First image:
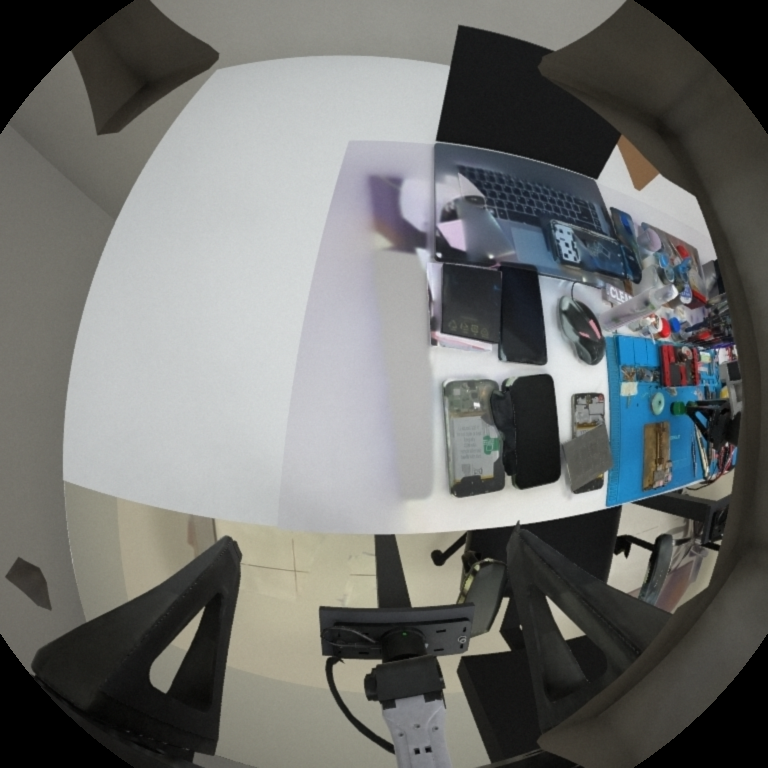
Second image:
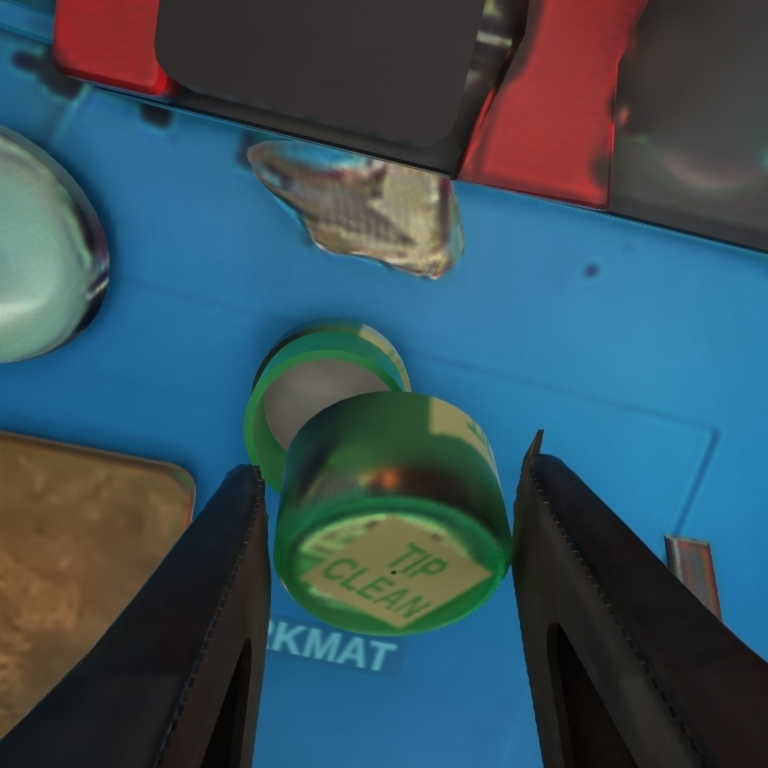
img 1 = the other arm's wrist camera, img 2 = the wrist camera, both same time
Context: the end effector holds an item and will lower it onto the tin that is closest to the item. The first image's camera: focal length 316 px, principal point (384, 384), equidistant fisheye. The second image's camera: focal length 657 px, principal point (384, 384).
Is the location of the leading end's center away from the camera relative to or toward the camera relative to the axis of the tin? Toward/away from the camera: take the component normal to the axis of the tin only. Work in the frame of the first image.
away
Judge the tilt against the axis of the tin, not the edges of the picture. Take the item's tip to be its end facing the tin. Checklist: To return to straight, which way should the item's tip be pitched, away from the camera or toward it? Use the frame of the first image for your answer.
The tip should be pitched 4° away from the camera.
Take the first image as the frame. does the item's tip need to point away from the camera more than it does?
yes
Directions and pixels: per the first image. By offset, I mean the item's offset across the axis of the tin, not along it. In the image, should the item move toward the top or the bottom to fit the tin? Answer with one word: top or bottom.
top
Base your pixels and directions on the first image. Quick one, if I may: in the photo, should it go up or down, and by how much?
Up, 0.6 mm
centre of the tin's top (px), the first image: (682, 408)
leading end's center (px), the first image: (688, 407)
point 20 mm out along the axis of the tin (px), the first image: (689, 407)
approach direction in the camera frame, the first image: [-0.04, 0.11, 0.99]
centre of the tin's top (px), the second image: (328, 432)
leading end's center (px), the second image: (389, 474)
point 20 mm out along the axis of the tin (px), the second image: (322, 488)
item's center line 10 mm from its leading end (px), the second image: (391, 528)
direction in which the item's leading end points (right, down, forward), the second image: [-0.02, -0.59, 0.81]
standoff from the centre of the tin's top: 9.6 mm
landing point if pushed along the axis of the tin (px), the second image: (386, 449)
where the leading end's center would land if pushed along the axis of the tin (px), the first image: (684, 408)
